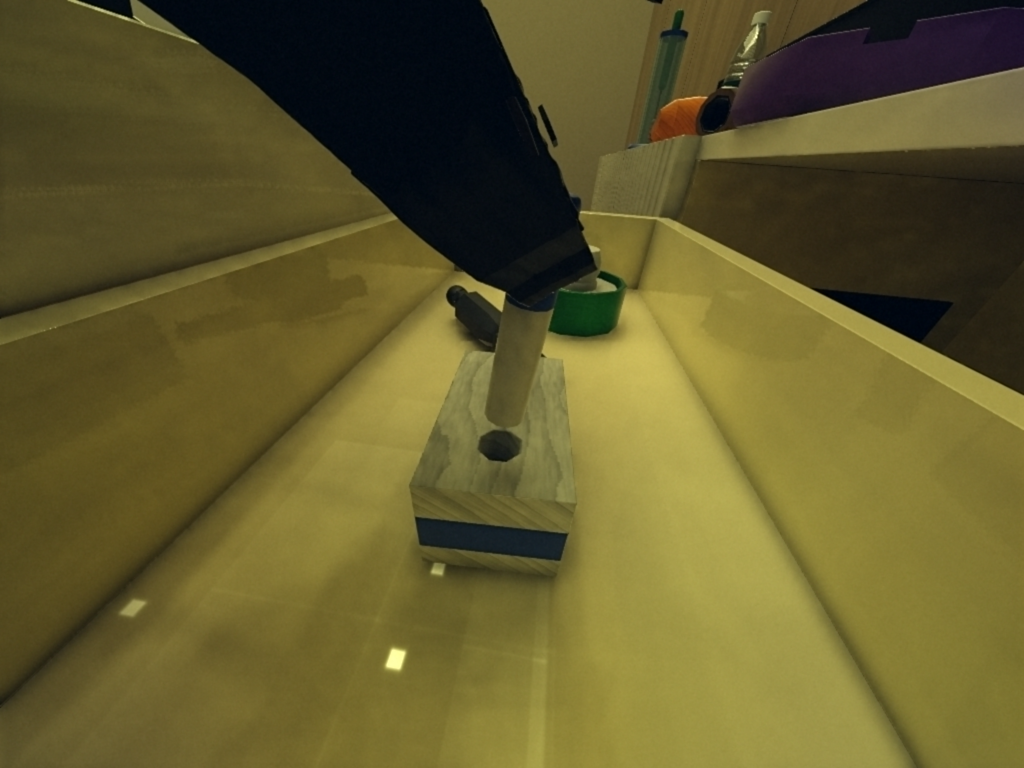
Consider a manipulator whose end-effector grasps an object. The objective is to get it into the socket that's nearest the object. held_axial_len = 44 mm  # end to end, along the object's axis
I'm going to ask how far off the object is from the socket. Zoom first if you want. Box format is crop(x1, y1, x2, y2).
crop(370, 250, 660, 540)
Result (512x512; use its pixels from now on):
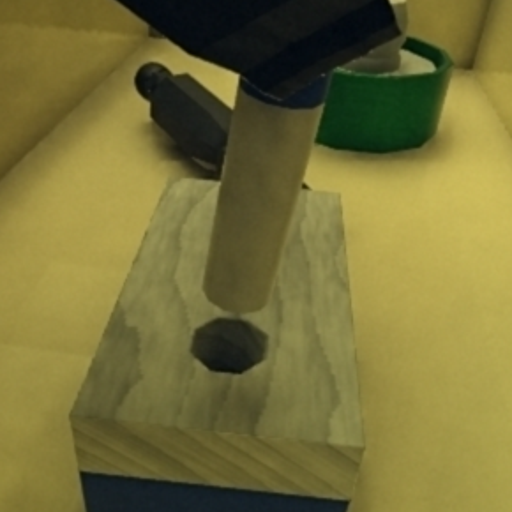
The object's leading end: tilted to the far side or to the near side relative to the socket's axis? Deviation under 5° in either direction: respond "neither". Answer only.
neither
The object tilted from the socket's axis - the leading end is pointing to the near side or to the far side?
Far side
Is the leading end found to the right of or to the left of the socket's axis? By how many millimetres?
Right, 0.5 mm
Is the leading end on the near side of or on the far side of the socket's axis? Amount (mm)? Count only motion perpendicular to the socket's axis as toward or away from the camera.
Near side, 2.6 mm
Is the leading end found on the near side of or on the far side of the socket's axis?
Near side
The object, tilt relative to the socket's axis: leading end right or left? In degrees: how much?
Left, 6.9°
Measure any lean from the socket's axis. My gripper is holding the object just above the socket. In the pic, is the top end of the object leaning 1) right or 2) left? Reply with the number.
1
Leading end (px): (236, 290)
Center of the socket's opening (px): (229, 343)
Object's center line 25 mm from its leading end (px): (277, 108)
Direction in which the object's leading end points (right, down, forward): [-0.18, 0.79, 0.58]
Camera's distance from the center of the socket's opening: 8.3 cm
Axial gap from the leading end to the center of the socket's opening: 11.7 mm
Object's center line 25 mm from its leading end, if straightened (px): (248, 101)
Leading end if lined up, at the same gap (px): (233, 277)
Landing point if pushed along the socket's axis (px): (232, 356)
